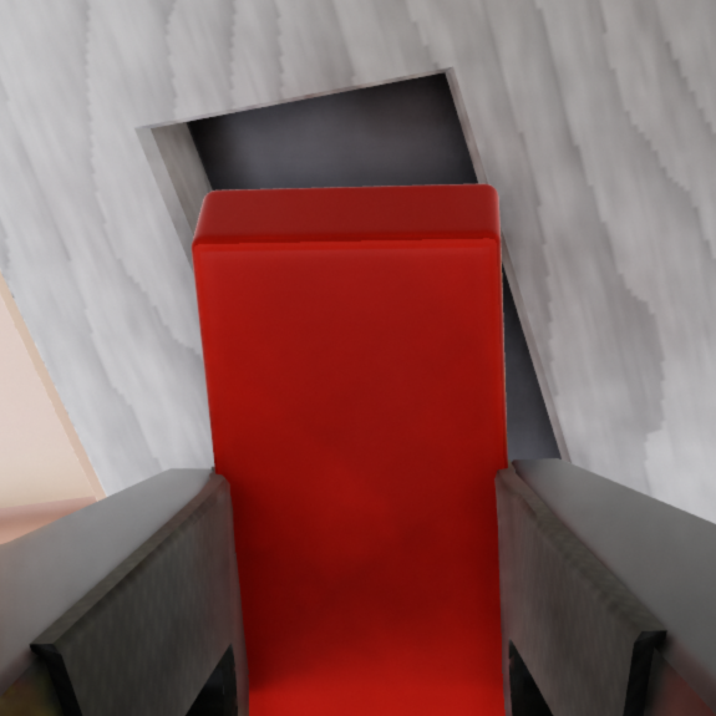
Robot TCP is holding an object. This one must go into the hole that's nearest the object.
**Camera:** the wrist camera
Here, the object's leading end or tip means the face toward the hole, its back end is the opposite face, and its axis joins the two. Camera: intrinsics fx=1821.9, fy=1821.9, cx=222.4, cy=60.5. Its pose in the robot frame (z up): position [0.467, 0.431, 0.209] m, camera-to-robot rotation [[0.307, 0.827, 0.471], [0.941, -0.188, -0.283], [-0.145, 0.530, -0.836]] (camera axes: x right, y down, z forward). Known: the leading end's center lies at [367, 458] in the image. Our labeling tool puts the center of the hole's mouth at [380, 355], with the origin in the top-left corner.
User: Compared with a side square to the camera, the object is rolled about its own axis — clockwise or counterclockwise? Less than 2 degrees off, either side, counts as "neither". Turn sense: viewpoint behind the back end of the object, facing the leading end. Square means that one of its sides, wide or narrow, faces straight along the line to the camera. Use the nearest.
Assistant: Counterclockwise
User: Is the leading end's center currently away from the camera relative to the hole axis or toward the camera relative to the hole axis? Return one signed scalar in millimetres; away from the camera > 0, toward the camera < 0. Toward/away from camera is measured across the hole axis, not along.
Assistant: -0.2
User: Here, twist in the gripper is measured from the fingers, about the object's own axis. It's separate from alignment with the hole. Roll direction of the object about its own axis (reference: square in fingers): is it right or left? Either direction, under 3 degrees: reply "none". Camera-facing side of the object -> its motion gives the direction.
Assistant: none
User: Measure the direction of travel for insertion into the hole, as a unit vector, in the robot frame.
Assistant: [0.00, 0.00, -1.00]
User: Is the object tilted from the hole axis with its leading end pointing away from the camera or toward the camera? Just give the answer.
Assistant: Away
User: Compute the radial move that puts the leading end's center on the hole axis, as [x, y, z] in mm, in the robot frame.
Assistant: [0.2, 0.0, 0.0]
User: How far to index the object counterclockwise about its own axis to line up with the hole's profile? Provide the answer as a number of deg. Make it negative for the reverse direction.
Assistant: 11.9
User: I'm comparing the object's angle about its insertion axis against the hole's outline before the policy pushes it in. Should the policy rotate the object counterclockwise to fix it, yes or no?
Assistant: Yes.
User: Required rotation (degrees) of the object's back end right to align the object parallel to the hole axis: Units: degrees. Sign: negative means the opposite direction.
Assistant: -1.4
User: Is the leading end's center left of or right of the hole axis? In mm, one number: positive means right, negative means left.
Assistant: -0.1
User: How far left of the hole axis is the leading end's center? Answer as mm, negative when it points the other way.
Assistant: 0.1
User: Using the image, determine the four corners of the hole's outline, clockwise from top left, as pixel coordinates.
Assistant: [140, 131], [448, 72], [594, 555], [325, 585]
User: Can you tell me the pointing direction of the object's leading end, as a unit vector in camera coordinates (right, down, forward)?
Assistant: [0.11, -0.40, 0.91]
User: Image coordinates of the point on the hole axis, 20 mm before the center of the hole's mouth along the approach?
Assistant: [358, 559]
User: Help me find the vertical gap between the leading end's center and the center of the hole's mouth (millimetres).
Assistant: 10.9 mm
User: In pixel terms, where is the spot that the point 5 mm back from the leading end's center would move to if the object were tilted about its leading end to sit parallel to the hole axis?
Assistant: [361, 511]
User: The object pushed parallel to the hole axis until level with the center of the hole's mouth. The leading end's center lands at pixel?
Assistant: [379, 353]
